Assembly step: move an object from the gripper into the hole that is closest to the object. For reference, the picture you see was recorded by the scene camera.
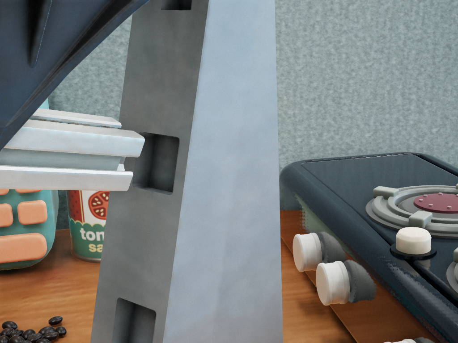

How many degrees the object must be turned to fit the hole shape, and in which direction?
16° counterclockwise
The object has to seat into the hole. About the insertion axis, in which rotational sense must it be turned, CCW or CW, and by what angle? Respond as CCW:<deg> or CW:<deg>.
CCW:16
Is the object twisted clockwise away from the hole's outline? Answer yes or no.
Yes
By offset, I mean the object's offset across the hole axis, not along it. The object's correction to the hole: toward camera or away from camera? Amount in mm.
Away from camera, 5 mm.
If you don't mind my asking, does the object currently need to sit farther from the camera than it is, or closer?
farther
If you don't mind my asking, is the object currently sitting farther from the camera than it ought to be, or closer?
closer
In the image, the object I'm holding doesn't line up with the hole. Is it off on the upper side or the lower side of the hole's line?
upper
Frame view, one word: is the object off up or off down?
up
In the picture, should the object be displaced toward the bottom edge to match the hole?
Yes
